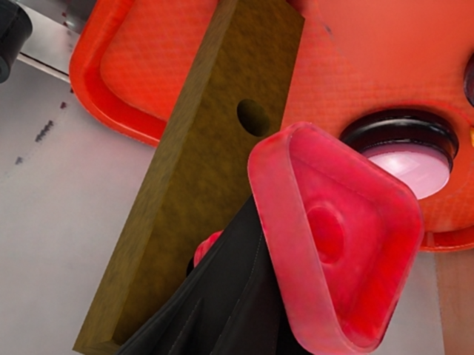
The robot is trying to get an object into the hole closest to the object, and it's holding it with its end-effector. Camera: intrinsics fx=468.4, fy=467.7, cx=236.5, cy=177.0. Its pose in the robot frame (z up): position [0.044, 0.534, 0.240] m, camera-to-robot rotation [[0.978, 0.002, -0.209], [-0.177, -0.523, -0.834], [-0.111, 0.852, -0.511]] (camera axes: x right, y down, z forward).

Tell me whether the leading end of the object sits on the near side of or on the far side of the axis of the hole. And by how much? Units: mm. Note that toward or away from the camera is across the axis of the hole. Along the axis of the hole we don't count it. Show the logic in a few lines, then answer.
Leading end at (213, 264), hole at (209, 277)
Gap along the axis ≈ 18.0 mm
Pushed straight in, it lands at (182, 276)
Its miss has a component of 25.4 px to the near side
Scale that way ≈ 2.47 px/mm
Offset = 25.4 / 2.47 = 10.3 mm
Answer: 10.3 mm to the near side

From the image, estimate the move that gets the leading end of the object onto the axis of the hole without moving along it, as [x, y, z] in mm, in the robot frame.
[7.1, -7.7, -2.8]

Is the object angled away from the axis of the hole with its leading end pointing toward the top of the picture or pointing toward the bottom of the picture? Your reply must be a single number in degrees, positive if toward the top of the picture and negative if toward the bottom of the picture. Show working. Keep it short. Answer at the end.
Leading end at (213, 264)
50 mm back along its center line: (341, 230)
If it were straight, that would be at (337, 216)
The difference has a component of 14.3 px toward the bottom of the picture
At about 4.5 px/mm, that's 14.3 / 4.5 = 3.2 mm
Its back end leans asin(3.2 / 50) = 4° that way, so its leading end points toward the top of the picture
Answer: 4

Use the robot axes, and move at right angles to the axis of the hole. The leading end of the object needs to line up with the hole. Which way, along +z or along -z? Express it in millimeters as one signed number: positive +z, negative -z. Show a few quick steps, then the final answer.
Move toward the bottom of the picture ≈ 3.4 mm, along [0.37, -0.41, 0.83]
Move to the far side ≈ 10.3 mm, along [0.57, -0.61, -0.55]
z: 3.4 × 0.83 + 10.3 × -0.55 = -2.8 mm
Answer: -2.8

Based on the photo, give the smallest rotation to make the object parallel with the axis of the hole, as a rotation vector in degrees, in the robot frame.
[-2, 2, 2]
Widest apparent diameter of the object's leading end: 52 px
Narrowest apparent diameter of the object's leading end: 41 px
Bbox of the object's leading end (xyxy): [191, 239, 233, 290]
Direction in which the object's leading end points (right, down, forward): [-0.61, 0.29, 0.73]
